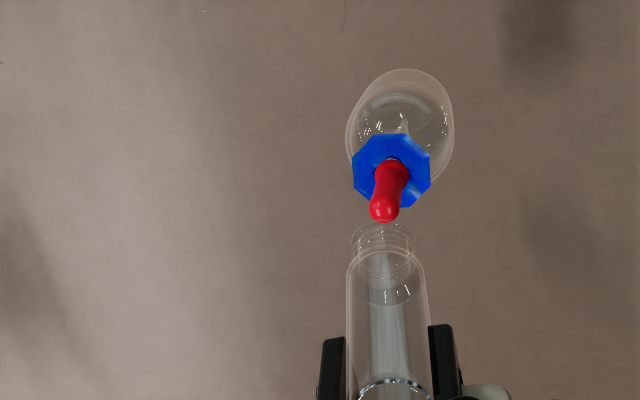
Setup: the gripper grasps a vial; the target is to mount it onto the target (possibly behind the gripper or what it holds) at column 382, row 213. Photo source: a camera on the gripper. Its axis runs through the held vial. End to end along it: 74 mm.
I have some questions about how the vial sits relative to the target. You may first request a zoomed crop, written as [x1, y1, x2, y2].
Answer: [320, 190, 460, 330]
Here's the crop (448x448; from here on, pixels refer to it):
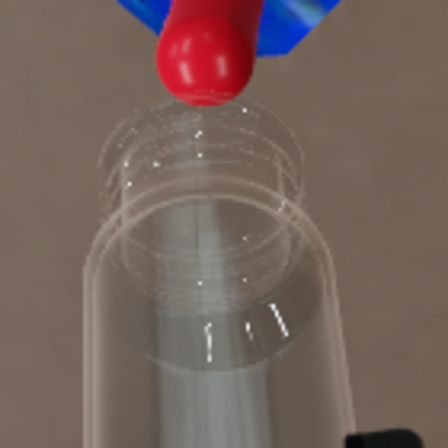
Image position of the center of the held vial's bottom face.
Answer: (200, 168)
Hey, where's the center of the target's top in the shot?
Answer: (201, 74)
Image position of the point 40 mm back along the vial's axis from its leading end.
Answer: (217, 428)
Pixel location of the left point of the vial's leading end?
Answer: (98, 156)
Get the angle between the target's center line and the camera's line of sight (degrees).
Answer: 25 degrees
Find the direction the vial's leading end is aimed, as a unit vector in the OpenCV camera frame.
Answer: [0.03, -0.59, 0.80]
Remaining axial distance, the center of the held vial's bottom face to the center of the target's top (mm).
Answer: 30 mm
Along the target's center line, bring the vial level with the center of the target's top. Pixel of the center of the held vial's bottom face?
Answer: (223, 62)
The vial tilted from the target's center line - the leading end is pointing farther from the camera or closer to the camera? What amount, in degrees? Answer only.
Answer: closer, 12 degrees
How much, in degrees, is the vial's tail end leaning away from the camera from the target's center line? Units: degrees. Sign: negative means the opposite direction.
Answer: +12
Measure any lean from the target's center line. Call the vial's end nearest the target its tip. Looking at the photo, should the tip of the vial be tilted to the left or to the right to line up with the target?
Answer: To the right.
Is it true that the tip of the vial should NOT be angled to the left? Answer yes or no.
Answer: yes
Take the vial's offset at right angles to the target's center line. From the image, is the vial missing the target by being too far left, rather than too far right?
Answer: No
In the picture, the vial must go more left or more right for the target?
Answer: More left
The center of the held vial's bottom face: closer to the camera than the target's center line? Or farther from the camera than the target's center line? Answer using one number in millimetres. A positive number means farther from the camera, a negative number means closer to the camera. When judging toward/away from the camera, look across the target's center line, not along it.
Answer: -2
